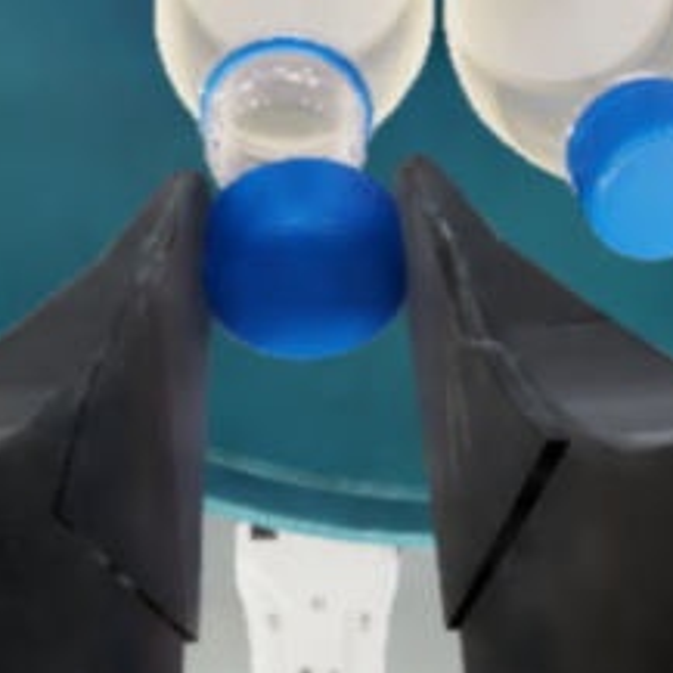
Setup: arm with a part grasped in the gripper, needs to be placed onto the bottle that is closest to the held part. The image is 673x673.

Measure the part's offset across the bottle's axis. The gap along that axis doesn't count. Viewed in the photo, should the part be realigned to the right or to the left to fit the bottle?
Left

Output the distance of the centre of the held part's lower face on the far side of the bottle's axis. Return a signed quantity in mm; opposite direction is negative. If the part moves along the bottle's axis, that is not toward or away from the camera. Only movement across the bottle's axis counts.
+2.4

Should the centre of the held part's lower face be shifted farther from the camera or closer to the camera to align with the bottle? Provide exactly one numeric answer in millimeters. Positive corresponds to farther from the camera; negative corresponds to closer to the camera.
-2.4

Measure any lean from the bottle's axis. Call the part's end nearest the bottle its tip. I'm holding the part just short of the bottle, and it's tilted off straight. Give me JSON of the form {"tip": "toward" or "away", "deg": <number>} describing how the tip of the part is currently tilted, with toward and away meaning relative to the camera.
{"tip": "toward", "deg": 4}

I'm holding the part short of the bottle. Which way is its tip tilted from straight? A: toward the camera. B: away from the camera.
A

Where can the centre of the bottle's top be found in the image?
(284, 158)

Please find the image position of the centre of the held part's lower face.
(303, 236)

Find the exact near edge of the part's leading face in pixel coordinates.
(307, 156)

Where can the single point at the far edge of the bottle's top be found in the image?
(282, 219)

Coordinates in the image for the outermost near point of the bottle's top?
(285, 93)

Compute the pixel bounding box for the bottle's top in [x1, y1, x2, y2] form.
[209, 93, 358, 218]

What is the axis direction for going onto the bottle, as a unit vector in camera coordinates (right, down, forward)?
[-0.01, -0.65, 0.76]

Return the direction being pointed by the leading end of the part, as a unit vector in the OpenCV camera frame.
[-0.04, -0.70, 0.71]

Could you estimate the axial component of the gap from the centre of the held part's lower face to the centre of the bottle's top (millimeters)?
18.0 mm

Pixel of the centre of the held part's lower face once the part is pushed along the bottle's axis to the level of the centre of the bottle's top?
(304, 171)

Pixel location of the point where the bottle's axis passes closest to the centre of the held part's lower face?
(281, 223)
